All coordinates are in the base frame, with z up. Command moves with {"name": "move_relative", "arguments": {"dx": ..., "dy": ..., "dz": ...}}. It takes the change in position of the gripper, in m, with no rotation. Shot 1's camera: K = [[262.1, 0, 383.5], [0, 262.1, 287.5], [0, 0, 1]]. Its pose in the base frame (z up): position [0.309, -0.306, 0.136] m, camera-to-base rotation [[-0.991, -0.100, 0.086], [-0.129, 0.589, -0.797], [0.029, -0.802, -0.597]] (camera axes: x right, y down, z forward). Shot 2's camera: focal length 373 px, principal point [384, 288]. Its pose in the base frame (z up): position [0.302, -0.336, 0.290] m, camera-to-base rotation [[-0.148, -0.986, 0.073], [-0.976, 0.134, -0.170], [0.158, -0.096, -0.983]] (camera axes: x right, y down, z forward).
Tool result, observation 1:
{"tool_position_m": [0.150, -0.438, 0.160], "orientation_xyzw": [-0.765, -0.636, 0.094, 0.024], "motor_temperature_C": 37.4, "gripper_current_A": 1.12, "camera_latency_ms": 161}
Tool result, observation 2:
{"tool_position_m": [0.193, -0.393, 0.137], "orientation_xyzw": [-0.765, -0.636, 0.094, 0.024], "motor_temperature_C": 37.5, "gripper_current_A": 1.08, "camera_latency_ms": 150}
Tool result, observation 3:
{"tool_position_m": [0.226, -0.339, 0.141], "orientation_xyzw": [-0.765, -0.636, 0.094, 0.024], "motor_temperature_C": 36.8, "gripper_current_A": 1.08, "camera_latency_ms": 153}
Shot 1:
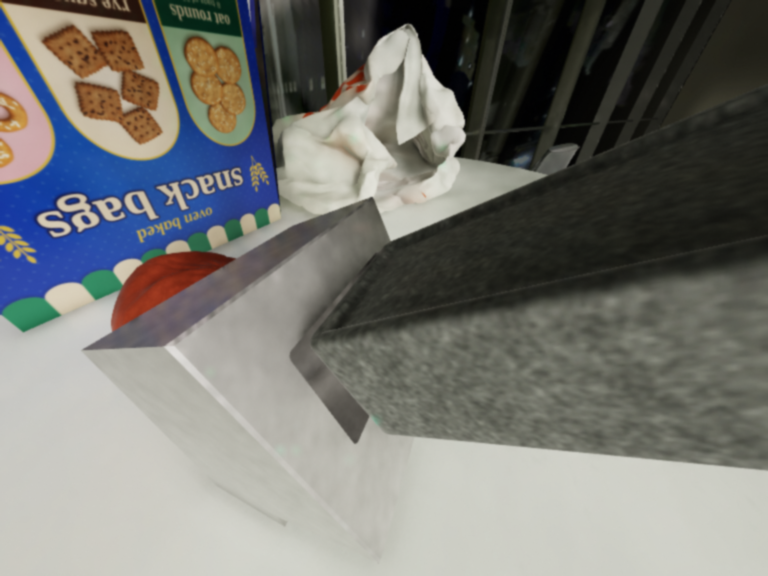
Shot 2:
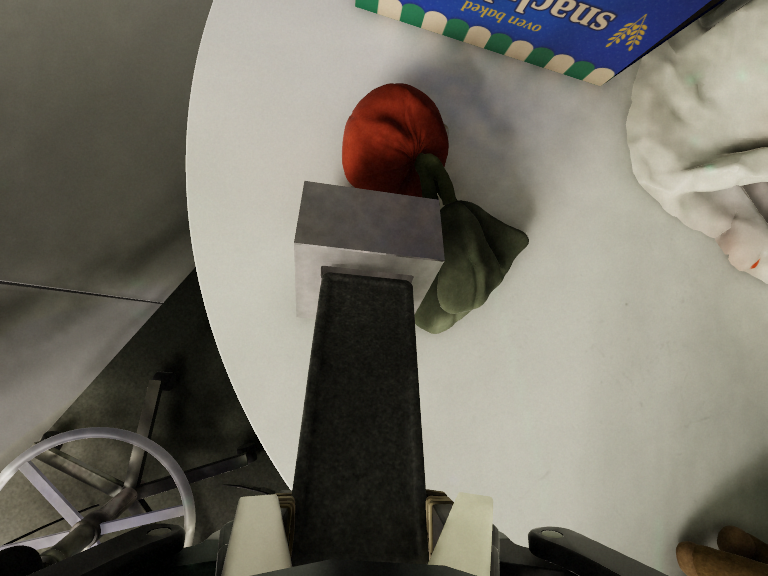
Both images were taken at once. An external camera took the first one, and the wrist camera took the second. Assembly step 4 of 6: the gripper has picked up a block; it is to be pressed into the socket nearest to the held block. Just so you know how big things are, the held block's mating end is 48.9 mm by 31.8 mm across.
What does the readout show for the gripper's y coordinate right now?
-0.339 m
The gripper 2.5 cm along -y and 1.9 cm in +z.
{"name": "move_relative", "arguments": {"dx": 0.000, "dy": -0.025, "dz": 0.019}}
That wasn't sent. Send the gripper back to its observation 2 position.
{"name": "move_relative", "arguments": {"dx": -0.033, "dy": -0.054, "dz": -0.004}}
